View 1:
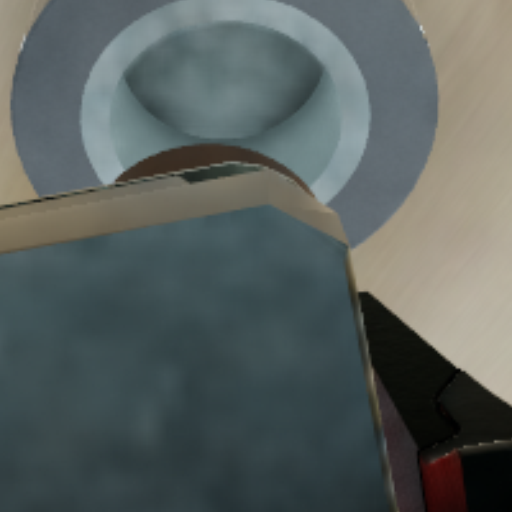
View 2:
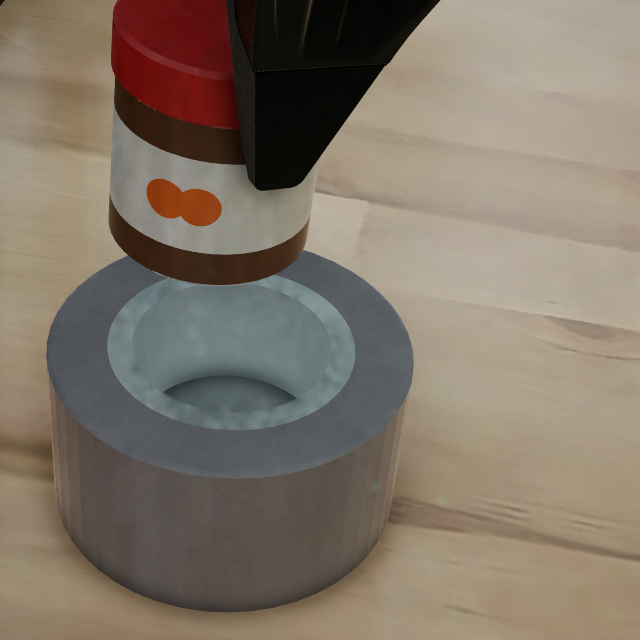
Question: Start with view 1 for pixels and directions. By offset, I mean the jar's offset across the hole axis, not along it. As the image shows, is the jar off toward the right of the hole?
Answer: No
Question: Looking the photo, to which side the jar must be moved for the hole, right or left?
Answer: Right
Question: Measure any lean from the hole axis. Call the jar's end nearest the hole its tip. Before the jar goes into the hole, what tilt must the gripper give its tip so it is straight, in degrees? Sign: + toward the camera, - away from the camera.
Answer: +3°
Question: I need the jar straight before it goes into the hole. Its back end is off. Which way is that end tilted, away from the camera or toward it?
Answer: Toward the camera.
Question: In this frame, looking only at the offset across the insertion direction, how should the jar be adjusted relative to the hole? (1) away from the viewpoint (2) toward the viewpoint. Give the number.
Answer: 2
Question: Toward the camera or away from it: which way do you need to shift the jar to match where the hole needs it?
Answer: Toward
